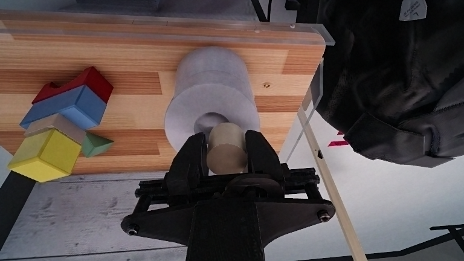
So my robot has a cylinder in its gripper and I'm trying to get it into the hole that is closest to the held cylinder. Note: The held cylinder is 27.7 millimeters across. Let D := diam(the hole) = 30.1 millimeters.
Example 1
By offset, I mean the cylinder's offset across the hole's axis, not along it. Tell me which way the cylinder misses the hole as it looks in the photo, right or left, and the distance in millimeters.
Right, 11.7 millimeters
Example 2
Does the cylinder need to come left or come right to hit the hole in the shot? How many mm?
Left, 11.7 mm
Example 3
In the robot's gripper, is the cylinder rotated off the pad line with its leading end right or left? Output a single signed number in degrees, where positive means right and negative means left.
0
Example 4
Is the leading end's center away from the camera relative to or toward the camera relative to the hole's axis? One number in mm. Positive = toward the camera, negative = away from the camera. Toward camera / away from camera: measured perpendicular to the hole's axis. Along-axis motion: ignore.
-2.5
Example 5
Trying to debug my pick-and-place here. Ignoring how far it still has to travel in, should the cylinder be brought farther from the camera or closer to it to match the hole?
Closer
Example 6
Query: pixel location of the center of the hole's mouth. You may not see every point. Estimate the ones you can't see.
(212, 129)
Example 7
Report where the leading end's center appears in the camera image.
(227, 137)
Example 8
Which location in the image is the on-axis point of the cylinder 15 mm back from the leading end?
(227, 148)
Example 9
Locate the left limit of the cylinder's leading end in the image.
(209, 137)
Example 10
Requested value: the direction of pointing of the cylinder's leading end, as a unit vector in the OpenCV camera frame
[-0.02, -0.49, 0.87]
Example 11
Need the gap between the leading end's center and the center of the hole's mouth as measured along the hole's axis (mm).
8.2
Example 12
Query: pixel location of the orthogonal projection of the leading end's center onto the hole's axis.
(212, 134)
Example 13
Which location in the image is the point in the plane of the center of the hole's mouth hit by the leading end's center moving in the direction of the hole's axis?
(227, 132)
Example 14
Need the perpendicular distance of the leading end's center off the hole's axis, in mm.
12.0
